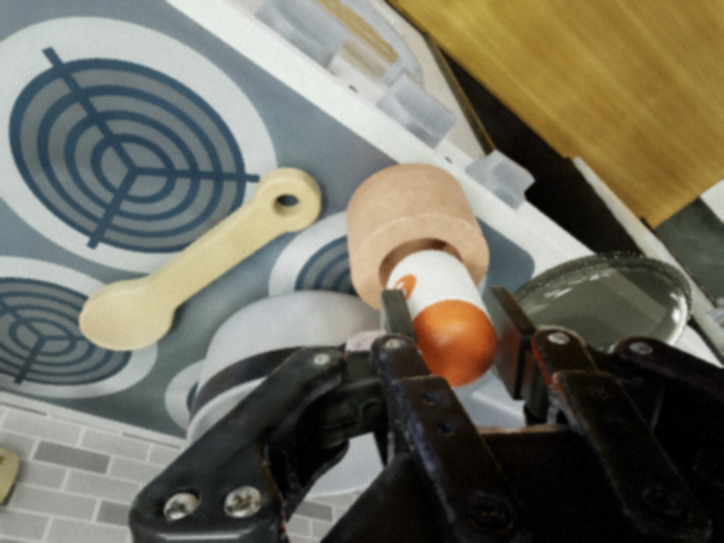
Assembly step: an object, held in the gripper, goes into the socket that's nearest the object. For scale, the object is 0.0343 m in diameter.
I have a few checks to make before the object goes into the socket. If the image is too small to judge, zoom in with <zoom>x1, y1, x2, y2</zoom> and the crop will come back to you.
<zoom>230, 90, 590, 450</zoom>
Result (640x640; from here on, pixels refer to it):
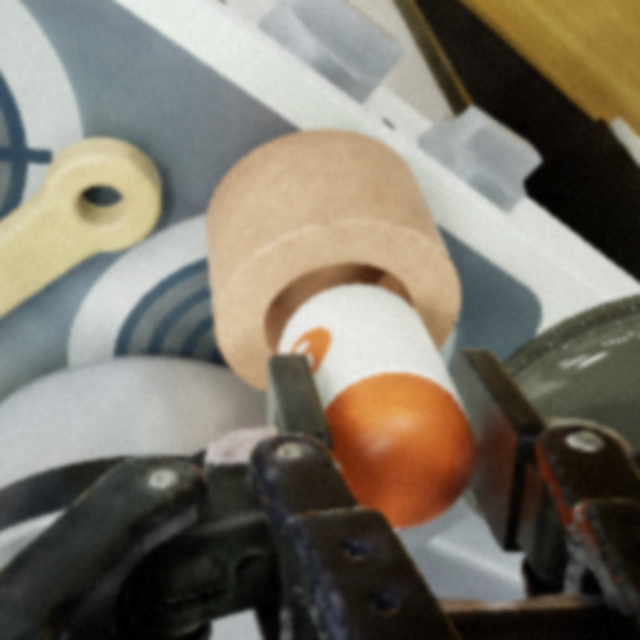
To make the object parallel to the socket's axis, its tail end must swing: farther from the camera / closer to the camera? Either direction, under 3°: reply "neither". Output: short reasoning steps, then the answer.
If it were straight, the object would be seen about 46° from end-on
It's seen about 23° from end-on
Its tail end leans 46 - 23 = 23° closer to the camera, so its leading end points farther from the camera
Answer: Farther
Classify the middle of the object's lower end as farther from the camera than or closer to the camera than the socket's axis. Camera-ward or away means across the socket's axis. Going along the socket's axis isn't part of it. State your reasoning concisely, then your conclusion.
Leading end at [351, 352], socket at [338, 321]
Gap along the axis ≈ 7.7 mm
Pushed straight in, it lands at [345, 329]
Its miss has a component of 9.8 px farther from the camera
Scale that way ≈ 3.03 px/mm
Offset = 9.8 / 3.03 = 3.2 mm
Answer: Farther
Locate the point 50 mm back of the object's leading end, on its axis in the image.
[395, 455]
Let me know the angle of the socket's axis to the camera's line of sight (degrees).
44°
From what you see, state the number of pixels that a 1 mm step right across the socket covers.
4.3
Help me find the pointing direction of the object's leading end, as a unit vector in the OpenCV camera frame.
[-0.03, -0.33, 0.94]
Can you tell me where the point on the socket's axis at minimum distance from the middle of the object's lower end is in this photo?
[344, 344]
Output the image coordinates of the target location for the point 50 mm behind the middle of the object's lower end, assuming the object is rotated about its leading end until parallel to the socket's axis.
[400, 539]
